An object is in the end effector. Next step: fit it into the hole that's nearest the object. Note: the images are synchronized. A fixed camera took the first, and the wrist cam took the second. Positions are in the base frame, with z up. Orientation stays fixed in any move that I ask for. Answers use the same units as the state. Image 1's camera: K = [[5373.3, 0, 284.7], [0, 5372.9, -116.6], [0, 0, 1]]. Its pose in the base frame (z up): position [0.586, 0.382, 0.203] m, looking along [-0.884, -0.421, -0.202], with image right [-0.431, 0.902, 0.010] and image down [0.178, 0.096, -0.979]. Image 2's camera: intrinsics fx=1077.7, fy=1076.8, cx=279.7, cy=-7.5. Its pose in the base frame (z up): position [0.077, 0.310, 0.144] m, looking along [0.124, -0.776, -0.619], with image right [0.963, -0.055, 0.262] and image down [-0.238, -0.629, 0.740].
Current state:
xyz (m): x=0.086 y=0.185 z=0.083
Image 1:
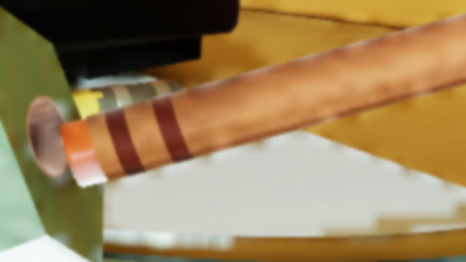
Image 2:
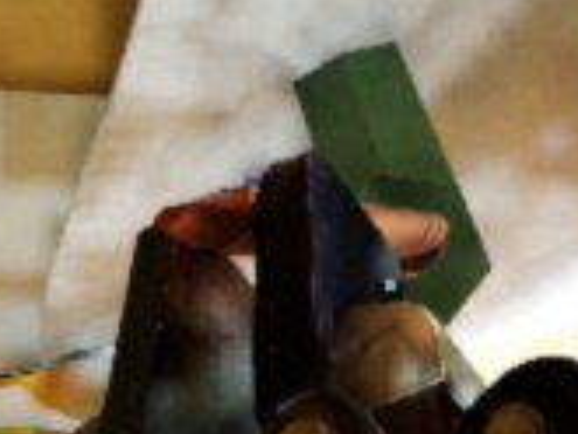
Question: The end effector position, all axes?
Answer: x=0.086 y=0.185 z=0.083
